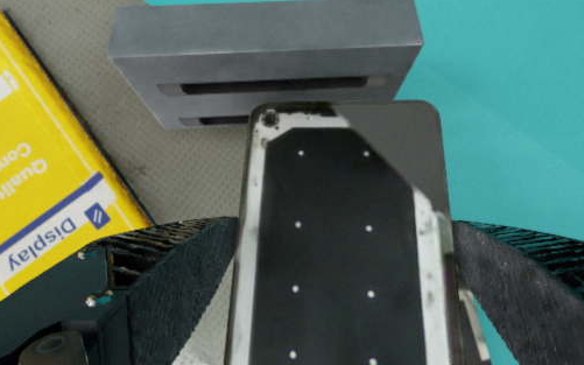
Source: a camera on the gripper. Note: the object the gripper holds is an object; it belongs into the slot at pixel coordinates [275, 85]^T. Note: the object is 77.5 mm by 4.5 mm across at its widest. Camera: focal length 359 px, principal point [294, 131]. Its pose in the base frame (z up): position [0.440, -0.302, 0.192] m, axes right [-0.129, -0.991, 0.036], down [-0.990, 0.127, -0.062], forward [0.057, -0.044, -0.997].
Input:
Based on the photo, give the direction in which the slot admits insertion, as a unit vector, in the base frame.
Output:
[0.94, -0.08, -0.34]

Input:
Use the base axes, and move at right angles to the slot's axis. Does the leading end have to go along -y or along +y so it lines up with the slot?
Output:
+y

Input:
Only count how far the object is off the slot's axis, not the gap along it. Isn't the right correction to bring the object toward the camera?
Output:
No

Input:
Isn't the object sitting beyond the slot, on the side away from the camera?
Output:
No

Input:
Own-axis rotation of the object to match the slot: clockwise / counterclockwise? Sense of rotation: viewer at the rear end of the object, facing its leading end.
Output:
Clockwise

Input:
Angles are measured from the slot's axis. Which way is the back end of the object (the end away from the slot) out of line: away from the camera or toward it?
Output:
Away from the camera

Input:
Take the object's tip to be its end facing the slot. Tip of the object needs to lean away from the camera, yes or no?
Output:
Yes

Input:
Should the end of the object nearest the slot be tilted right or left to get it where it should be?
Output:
left

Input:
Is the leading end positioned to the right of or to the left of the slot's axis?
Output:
Right

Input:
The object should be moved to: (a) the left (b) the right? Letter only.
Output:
a
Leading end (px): [340, 102]
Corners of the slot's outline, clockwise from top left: [179, 84], [369, 76], [365, 86], [184, 94]
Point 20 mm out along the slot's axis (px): [277, 126]
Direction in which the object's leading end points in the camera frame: [0.05, -0.93, 0.36]
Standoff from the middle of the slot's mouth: 12 mm
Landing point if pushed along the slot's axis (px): [337, 78]
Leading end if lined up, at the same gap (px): [276, 110]
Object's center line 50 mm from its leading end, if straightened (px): [355, 223]
